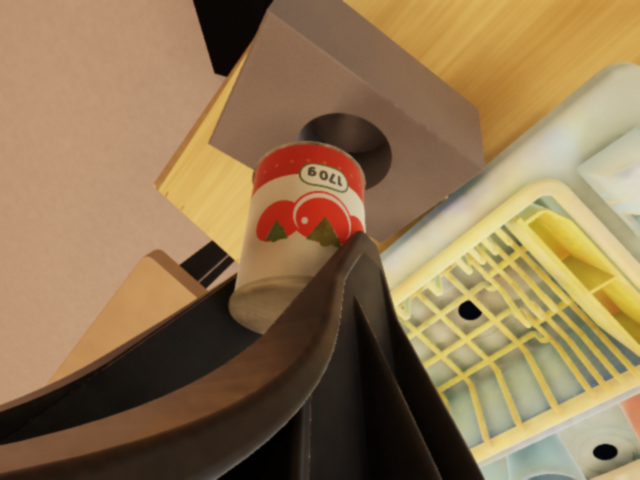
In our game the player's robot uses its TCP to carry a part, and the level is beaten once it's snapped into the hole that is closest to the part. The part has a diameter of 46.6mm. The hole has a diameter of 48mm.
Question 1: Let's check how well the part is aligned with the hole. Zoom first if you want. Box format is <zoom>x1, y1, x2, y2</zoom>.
<zoom>110, 0, 500, 390</zoom>
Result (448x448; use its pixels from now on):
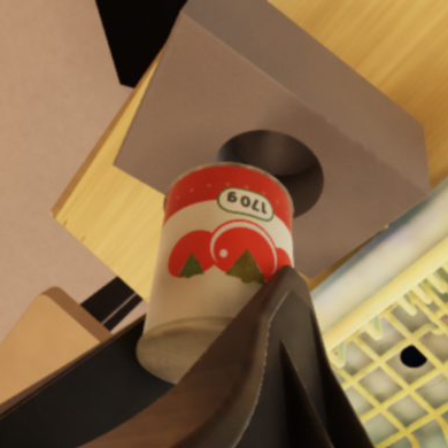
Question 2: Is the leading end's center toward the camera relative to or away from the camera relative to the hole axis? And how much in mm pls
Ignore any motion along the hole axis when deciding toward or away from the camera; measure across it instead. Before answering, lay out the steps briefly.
Leading end at (228, 213), hole at (266, 180)
Gap along the axis ≈ 34.3 mm
Pushed straight in, it lands at (246, 156)
Its miss has a component of 16.9 px toward the camera
Scale that way ≈ 1.94 px/mm
Offset = 16.9 / 1.94 = 8.7 mm
Final answer: toward, 8.7 mm
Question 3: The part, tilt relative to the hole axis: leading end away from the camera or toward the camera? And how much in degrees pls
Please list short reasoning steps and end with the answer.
If it were straight, the part would be seen about 45° from end-on
It's seen about 47° from end-on
Its tail end leans 47 - 45 = 2° away from the camera, so its leading end points toward the camera
Final answer: toward, 2°
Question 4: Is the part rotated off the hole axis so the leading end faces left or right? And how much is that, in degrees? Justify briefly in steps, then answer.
Leading end at (228, 213)
30 mm back along its center line: (224, 282)
If it were straight, that would be at (208, 277)
The difference has a component of 16.8 px right
At about 3.14 px/mm, that's 16.8 / 3.14 = 5.4 mm
Its tail end leans asin(5.4 / 30) = 10° that way, so its leading end points left
Final answer: left, 10°
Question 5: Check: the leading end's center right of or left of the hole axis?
left
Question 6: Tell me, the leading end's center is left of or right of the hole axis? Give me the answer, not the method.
left
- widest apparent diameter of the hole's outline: 113 px
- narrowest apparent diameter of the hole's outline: 89 px
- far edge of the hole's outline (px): (254, 218)
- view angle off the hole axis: 39°
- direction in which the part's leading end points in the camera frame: [0.03, -0.82, 0.57]
